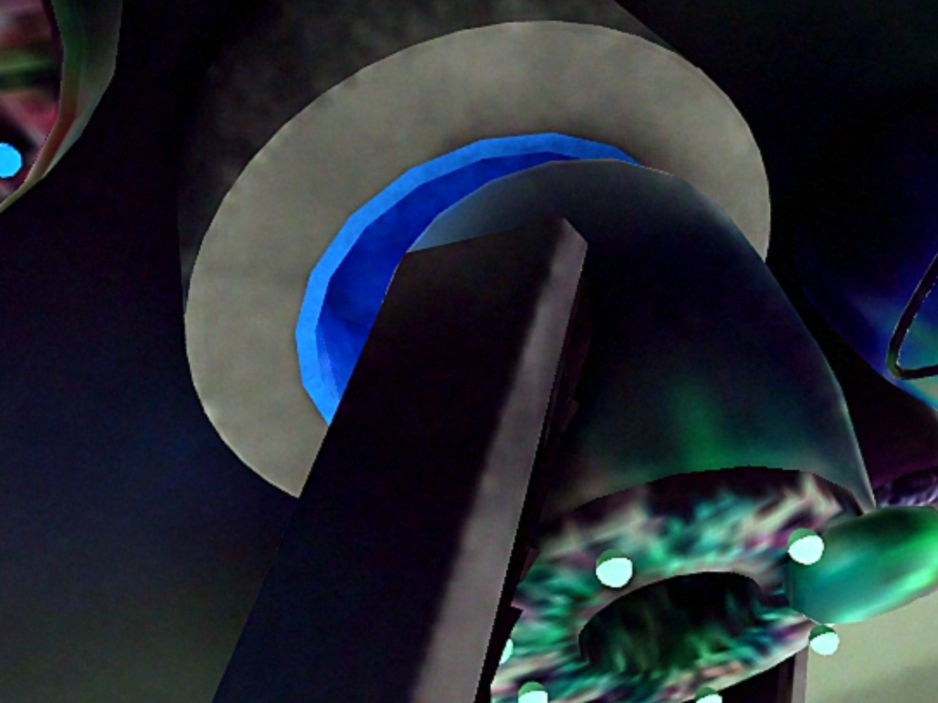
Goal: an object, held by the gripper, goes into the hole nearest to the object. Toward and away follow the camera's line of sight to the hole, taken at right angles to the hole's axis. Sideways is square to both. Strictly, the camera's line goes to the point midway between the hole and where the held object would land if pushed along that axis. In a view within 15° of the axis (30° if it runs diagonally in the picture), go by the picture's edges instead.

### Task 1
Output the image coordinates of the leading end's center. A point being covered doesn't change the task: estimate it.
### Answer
[559, 308]
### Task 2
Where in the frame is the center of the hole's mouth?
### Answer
[505, 323]
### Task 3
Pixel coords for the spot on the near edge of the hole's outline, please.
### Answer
[421, 184]
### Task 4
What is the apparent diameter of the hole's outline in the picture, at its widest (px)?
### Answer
379 px
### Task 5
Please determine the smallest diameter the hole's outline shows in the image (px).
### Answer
280 px
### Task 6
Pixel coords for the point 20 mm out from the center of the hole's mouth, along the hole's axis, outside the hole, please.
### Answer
[556, 419]
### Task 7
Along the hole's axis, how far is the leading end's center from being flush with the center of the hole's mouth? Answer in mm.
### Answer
4.7 mm
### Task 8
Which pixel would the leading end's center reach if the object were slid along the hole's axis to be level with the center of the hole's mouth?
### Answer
[547, 288]
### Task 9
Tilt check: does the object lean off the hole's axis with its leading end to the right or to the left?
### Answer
Right
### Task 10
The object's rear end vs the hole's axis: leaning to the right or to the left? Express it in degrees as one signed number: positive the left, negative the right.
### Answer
8
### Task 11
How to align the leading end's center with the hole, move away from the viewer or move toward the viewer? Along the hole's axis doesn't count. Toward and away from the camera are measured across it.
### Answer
Away
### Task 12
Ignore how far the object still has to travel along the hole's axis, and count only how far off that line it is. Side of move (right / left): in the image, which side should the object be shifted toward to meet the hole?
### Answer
Left
